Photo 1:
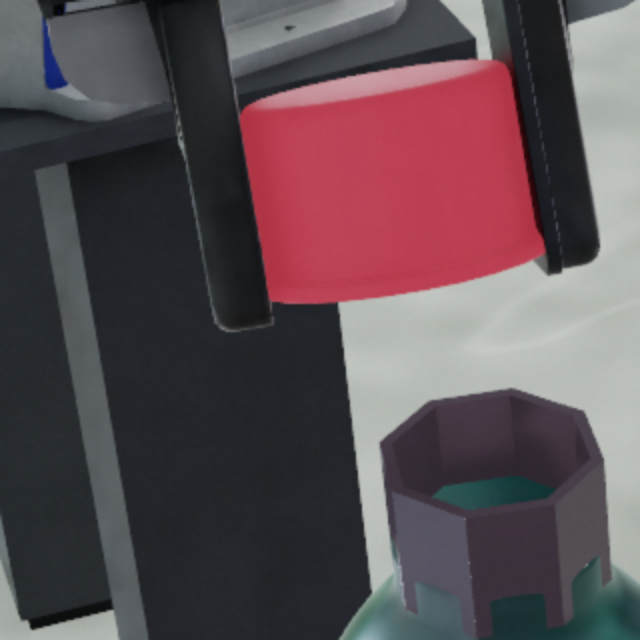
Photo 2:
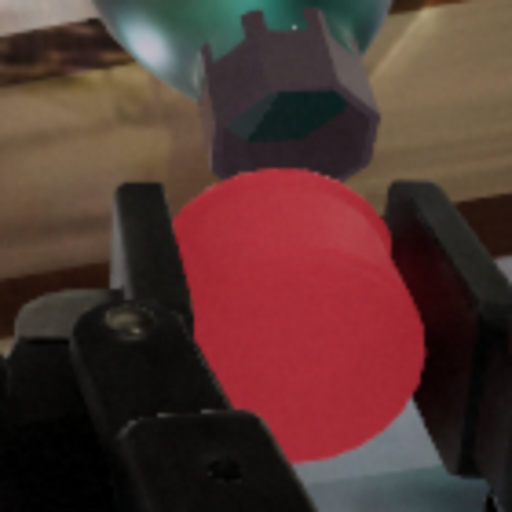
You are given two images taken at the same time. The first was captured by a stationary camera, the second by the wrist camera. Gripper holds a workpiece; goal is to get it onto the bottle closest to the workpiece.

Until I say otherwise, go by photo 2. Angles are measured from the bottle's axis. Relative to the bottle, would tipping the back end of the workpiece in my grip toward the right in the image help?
No
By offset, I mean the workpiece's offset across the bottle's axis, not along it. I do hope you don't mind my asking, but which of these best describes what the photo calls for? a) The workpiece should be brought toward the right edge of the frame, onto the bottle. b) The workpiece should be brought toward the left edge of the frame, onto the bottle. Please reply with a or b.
a
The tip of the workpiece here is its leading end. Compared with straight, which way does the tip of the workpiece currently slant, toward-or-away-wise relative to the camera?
Away from the camera
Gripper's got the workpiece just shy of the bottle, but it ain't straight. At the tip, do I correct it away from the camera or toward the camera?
Toward
